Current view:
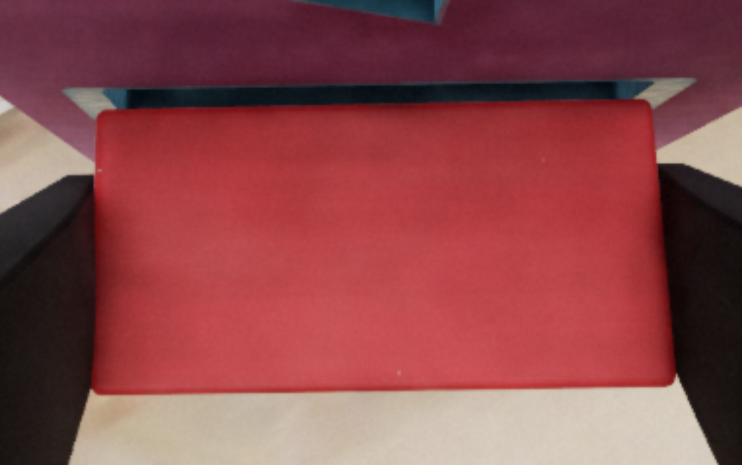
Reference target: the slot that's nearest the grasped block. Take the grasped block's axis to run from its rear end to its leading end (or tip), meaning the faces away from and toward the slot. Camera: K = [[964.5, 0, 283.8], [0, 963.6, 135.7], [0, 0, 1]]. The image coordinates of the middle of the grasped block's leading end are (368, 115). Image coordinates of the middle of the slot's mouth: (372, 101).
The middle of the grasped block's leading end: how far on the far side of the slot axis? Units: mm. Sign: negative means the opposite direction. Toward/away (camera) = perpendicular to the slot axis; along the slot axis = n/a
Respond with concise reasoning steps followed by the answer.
Leading end at (368, 115), slot at (372, 101)
Gap along the axis ≈ 2.1 mm
Pushed straight in, it lands at (367, 97)
Its miss has a component of 3.7 px toward the camera
Scale that way ≈ 1.93 px/mm
Offset = 3.7 / 1.93 = 1.9 mm
So: -1.9

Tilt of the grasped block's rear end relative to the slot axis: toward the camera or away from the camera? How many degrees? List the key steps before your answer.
If it were straight, the grasped block would be seen about 78° from end-on
It's seen about 78° from end-on
Its rear end leans 78 - 78 = 0°
So: 0°

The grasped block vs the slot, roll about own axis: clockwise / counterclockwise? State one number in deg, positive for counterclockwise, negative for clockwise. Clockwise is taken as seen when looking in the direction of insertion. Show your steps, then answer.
Across its leading end, its midline runs from (107, 121) to (631, 110)
Matched to the slot, that would run from (108, 121) to (633, 109)
So it's rolled about 1° clockwise
So: -1

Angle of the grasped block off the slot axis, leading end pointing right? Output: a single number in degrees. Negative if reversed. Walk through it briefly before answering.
Leading end at (368, 115)
30 mm back along its center line: (377, 382)
If it were straight, that would be at (374, 382)
The difference has a component of 2.1 px right
At about 9.14 px/mm, that's 2.1 / 9.14 = 0.2 mm
Its rear end leans asin(0.2 / 30) = 0° that way
So: 0

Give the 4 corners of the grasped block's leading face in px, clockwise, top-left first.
(93, 107), (654, 95), (611, 123), (119, 133)

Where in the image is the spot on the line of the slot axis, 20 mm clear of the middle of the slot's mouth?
(376, 272)

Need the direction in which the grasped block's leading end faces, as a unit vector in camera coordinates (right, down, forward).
[-0.02, -0.98, 0.19]

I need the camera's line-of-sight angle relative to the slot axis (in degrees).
77
